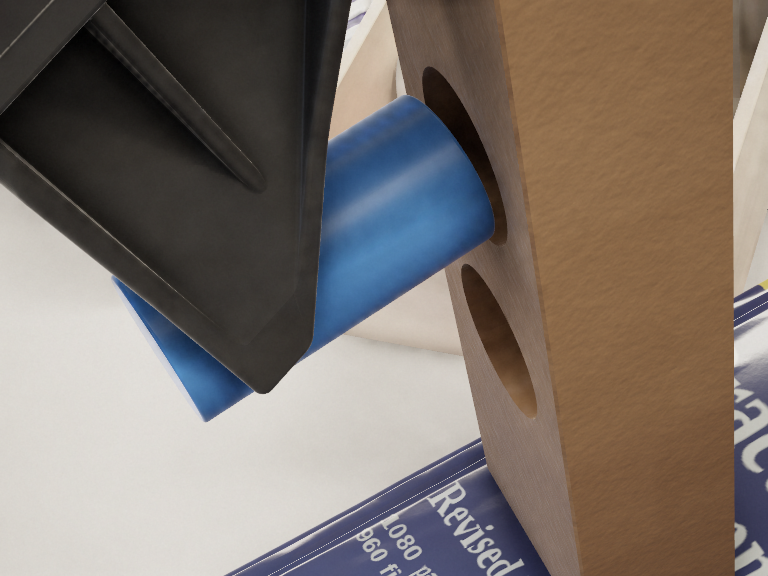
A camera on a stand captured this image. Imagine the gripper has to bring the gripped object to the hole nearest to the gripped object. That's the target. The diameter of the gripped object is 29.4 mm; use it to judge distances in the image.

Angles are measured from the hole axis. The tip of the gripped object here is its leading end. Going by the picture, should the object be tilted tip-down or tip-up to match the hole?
tip-down
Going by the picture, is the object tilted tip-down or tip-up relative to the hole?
tip-up
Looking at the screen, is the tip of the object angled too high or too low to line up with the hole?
Too high
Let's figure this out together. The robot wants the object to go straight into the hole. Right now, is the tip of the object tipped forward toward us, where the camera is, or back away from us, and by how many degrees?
Back away from us, 4 degrees.
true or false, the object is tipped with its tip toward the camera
false
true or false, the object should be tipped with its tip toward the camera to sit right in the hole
true
